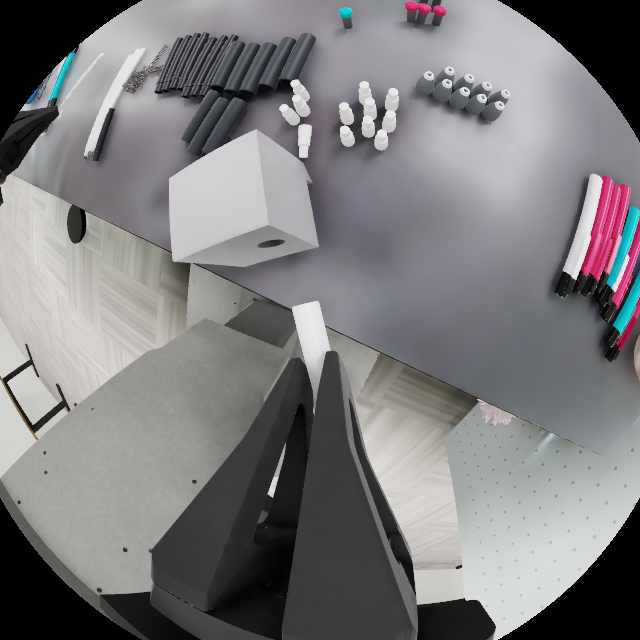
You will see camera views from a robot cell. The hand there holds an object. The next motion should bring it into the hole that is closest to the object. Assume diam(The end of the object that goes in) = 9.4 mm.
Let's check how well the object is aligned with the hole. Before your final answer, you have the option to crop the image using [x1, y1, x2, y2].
[210, 210, 410, 410]
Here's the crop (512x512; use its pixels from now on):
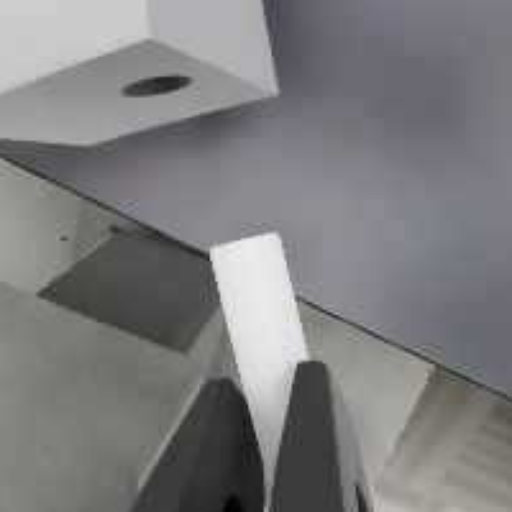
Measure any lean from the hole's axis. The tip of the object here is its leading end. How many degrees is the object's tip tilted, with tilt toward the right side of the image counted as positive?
-3.2°
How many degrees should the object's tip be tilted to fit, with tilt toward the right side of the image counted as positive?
3.2°
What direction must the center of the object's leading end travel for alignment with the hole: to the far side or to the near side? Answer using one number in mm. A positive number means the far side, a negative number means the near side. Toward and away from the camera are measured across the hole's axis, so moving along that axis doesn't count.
2.1
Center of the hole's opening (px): [156, 86]
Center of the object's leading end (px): [243, 240]
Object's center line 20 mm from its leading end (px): [278, 384]
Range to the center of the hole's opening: 9.1 cm
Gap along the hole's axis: 23.2 mm
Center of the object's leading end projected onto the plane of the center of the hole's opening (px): [213, 72]
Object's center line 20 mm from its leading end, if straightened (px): [270, 385]
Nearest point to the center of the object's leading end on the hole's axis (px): [185, 251]
